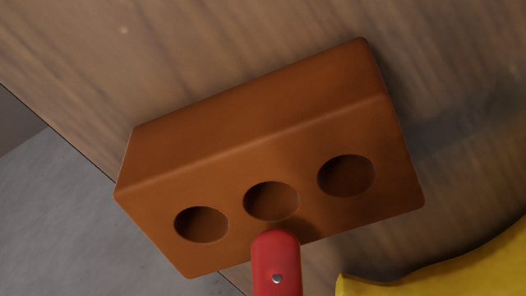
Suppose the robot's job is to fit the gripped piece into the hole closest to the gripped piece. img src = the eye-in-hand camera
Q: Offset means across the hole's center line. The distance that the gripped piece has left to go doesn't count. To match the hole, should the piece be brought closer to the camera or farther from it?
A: Closer

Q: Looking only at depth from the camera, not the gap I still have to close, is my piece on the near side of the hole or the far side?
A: It's on the far side.

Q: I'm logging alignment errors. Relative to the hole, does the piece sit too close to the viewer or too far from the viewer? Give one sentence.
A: It sits too far from the viewer.

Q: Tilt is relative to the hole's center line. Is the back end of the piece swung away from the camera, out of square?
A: Yes

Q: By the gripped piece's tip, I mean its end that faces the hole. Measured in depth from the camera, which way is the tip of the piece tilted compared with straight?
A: Toward the camera

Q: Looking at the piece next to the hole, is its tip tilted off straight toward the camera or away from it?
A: Its tip is tilted off toward the camera.
